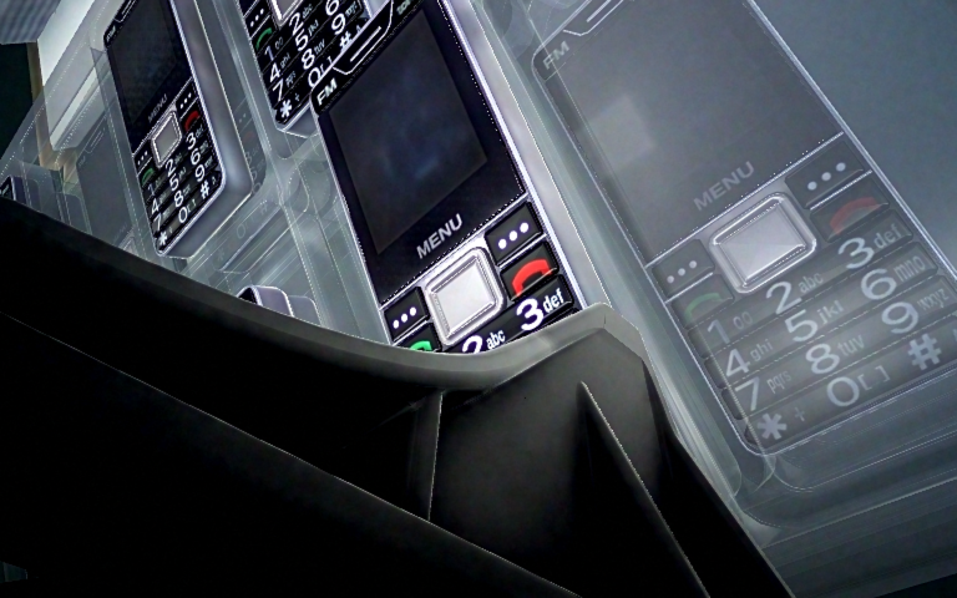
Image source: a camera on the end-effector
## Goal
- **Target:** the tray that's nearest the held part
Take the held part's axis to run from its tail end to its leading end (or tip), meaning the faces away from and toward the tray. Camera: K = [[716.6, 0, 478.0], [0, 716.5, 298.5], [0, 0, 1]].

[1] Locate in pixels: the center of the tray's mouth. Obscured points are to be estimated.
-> [450, 317]
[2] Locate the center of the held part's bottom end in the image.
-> [475, 230]
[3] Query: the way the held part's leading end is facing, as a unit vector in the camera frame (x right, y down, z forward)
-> [0.65, 0.05, 0.76]
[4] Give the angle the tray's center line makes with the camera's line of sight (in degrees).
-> 41
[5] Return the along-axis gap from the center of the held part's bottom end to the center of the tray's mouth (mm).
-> 2
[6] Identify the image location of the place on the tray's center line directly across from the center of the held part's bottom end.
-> [446, 316]
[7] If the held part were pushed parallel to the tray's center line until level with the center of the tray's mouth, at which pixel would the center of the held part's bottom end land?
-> [480, 230]
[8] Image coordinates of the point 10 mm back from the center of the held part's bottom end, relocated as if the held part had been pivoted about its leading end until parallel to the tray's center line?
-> [447, 224]
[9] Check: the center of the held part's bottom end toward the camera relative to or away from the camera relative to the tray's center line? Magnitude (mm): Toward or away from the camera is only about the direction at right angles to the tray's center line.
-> 6 mm toward
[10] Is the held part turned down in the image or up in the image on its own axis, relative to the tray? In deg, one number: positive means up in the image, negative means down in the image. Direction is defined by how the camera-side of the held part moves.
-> -1
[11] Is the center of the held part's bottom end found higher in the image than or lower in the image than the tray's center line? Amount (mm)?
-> 22 mm higher
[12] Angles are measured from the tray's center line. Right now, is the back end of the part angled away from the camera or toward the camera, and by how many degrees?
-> Away from the camera, 2 degrees
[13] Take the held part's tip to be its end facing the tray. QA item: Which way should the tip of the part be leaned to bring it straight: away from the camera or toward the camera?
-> The tip should be leaned 2° away from the camera.
